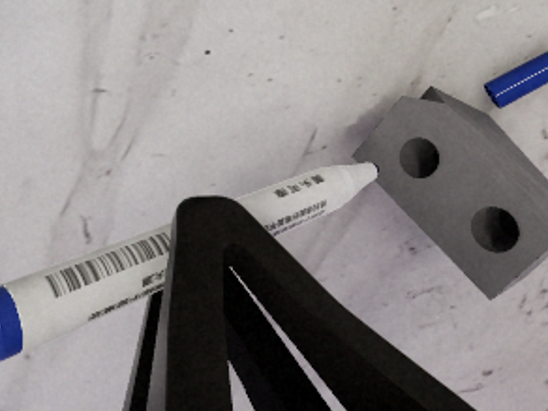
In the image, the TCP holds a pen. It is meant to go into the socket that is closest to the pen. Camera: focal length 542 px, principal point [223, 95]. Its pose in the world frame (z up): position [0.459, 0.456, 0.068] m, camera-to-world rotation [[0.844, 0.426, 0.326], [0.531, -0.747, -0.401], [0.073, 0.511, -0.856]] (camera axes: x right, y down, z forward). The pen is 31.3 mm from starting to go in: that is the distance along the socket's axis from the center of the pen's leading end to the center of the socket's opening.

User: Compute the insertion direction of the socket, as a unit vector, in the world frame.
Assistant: [0.84, 0.00, -0.55]
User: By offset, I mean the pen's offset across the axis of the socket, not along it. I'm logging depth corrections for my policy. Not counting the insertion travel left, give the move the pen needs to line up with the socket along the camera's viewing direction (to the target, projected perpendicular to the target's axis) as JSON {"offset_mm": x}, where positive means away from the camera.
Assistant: {"offset_mm": -1.3}
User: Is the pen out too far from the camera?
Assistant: Yes
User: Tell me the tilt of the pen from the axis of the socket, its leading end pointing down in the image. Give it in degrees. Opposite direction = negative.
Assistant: -12
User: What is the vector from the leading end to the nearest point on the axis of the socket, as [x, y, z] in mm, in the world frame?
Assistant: [-0.8, 3.0, -1.2]
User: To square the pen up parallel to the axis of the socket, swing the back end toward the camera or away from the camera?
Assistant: Toward
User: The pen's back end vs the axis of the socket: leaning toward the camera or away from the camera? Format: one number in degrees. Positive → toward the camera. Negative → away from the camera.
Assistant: -7
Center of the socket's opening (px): [418, 157]
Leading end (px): [378, 167]
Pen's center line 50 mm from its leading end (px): [278, 209]
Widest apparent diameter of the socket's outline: 41 px
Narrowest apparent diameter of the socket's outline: 39 px
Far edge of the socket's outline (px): [399, 158]
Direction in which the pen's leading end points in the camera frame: [0.74, -0.14, 0.66]
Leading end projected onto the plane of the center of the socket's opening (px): [416, 166]
